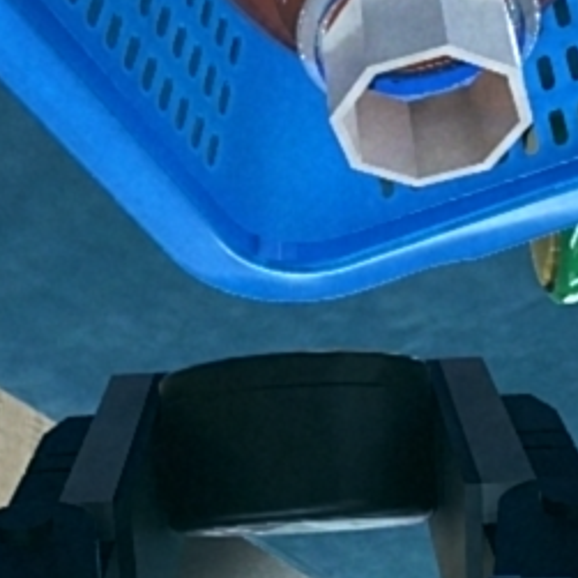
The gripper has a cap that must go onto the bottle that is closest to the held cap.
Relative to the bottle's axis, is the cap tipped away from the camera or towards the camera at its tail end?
away
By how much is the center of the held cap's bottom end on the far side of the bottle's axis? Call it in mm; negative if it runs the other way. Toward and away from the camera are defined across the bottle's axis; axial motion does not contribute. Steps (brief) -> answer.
Leading end at (294, 374), bottle at (431, 121)
Gap along the axis ≈ 31.8 mm
Pushed straight on, it lands at (282, 163)
Its miss has a component of 25.9 px away from the camera
Scale that way ≈ 5.33 px/mm
Offset = 25.9 / 5.33 = 4.9 mm
=> 4.9
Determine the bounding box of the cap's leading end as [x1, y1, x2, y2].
[159, 348, 429, 396]
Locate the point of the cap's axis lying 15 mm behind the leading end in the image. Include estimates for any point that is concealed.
(302, 508)
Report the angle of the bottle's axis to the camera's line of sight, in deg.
48°
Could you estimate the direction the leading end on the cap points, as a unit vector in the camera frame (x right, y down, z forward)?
[-0.05, -0.97, 0.24]
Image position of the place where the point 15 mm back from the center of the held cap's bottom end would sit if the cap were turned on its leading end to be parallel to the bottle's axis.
(301, 494)
